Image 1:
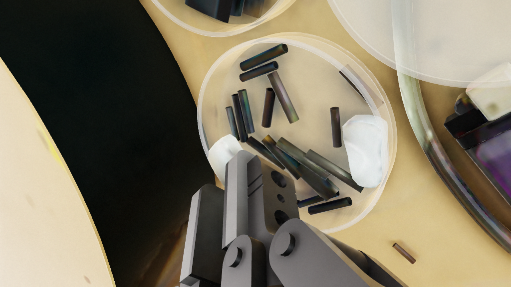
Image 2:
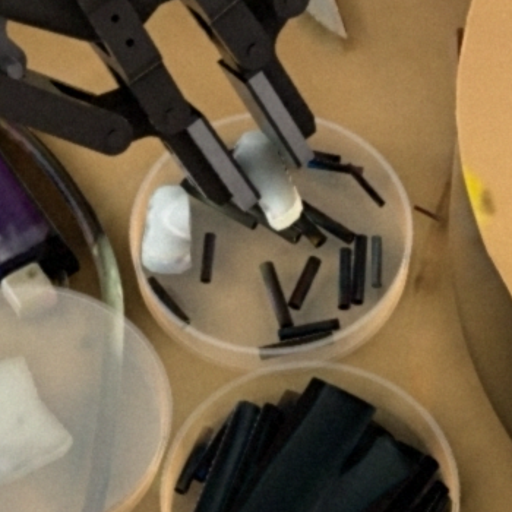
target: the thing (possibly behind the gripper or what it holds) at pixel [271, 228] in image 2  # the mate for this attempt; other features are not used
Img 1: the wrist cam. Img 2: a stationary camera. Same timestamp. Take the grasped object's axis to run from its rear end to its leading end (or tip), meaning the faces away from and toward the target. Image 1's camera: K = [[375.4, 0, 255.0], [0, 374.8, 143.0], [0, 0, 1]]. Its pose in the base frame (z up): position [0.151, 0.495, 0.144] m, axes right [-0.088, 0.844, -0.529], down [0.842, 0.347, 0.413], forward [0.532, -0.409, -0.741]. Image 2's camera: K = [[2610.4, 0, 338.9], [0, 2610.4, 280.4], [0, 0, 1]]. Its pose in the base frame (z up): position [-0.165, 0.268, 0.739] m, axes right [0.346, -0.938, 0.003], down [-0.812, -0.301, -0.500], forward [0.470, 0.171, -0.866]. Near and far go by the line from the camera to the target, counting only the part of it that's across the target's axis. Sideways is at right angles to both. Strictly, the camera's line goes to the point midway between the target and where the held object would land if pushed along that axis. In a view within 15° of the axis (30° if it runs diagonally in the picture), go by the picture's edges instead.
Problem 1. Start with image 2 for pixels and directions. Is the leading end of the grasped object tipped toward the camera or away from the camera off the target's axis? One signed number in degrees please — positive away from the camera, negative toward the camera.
2.5

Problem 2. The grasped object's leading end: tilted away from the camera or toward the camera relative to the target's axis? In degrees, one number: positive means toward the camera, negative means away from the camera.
-2.5
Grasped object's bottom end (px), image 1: (246, 175)
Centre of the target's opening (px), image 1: (279, 145)
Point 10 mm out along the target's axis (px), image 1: (268, 155)
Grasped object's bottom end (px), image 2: (270, 184)
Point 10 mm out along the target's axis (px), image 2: (270, 212)
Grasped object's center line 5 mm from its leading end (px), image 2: (266, 176)
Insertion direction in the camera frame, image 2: [0.00, 0.50, 0.87]
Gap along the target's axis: 25.8 mm
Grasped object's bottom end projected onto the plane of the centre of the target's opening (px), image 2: (272, 227)
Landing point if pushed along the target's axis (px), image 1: (279, 146)
